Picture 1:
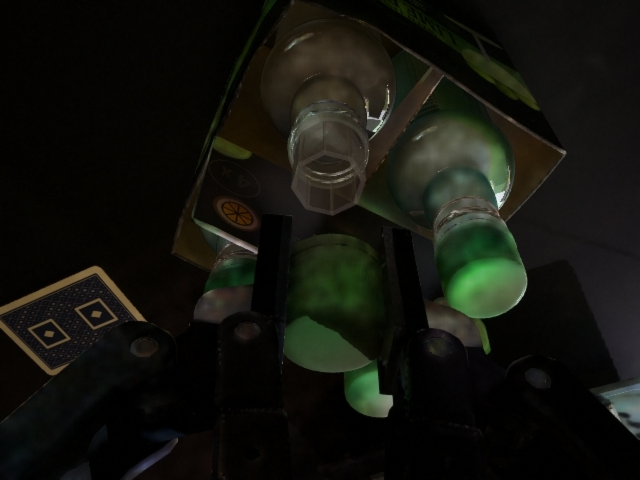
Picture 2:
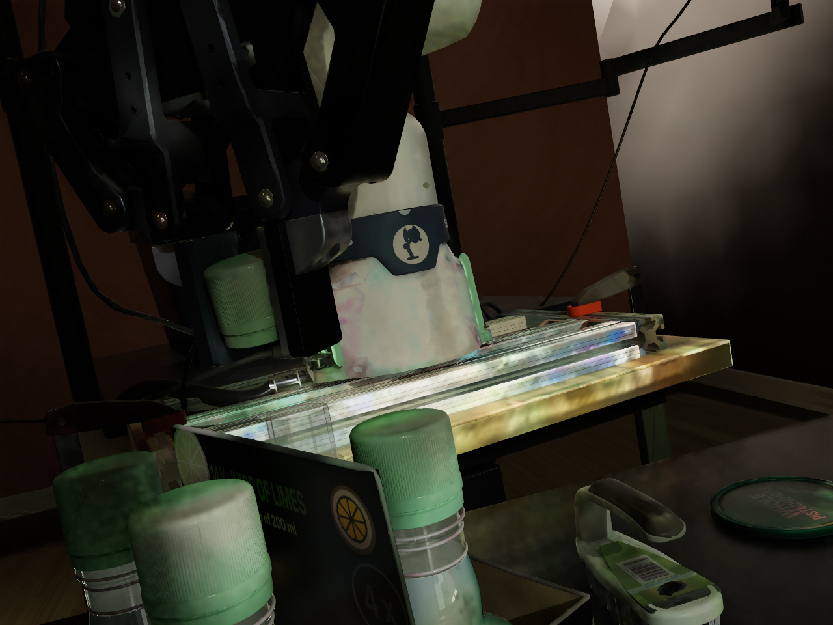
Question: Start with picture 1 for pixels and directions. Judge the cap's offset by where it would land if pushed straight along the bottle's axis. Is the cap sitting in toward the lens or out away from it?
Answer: out
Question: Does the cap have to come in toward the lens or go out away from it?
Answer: in
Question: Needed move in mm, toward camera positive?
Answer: 9.0 mm
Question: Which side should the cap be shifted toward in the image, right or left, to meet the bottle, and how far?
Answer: Left, 0.9 mm
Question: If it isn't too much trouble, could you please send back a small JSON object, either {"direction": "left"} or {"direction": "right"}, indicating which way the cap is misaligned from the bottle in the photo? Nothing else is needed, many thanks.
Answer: {"direction": "right"}
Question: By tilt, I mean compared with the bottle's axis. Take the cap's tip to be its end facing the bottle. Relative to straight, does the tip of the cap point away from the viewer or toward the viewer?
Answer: toward
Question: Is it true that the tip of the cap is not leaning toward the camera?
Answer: No
